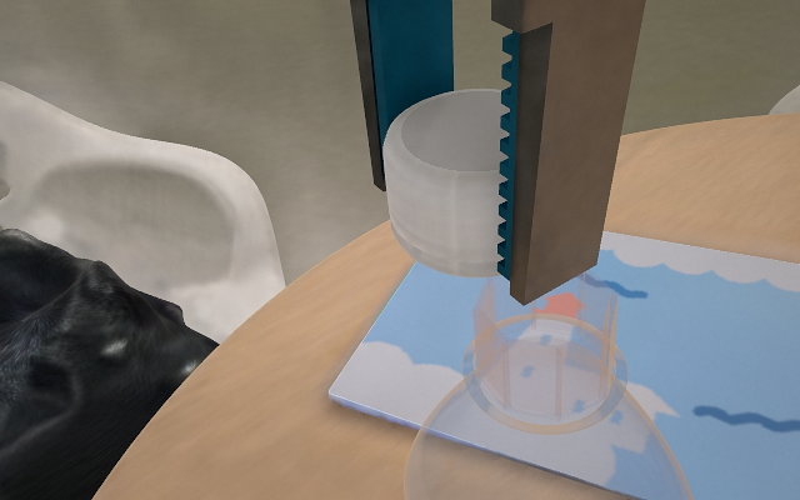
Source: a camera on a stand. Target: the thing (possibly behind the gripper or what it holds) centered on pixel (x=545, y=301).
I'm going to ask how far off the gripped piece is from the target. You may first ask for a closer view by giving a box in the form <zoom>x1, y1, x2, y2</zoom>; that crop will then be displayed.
<zoom>340, 30, 730, 420</zoom>
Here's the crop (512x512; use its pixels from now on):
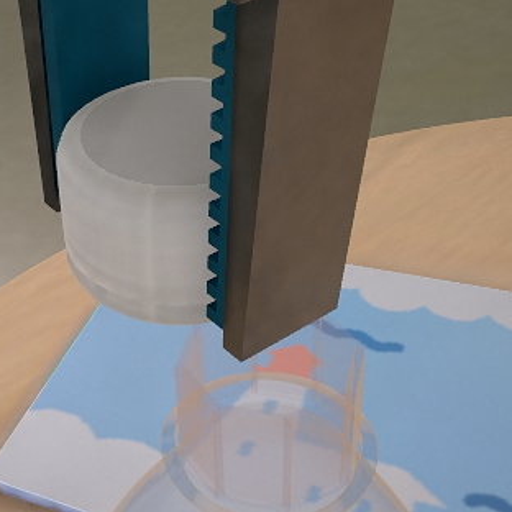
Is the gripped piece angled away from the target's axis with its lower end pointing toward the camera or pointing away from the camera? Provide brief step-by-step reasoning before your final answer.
If it were straight, the gripped piece would be seen about 56° from end-on
It's seen about 51° from end-on
Its upper end leans 56 - 51 = 5° toward the camera, so its lower end points away from the camera
Answer: away
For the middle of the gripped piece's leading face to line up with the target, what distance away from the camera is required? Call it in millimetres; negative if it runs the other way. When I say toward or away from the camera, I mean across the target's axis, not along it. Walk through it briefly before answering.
Lower end at [180, 257], target at [269, 356]
Gap along the axis ≈ 12.6 mm
Pushed straight on, it lands at [184, 326]
Its miss has a component of 32.5 px away from the camera
Scale that way ≈ 4.2 px/mm
Offset = 32.5 / 4.2 = 7.7 mm
Answer: -7.7
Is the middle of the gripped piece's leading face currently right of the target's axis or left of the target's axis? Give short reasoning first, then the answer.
Lower end at [180, 257], target at [269, 356]
Gap along the axis ≈ 12.6 mm
Pushed straight on, it lands at [184, 326]
Its miss has a component of 83.6 px left
Scale that way ≈ 6.79 px/mm
Offset = 83.6 / 6.79 = 12.3 mm
Answer: left
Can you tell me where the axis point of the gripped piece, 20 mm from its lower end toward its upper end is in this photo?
[178, 140]
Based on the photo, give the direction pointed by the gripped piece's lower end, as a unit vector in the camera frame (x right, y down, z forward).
[0.08, 0.76, 0.65]
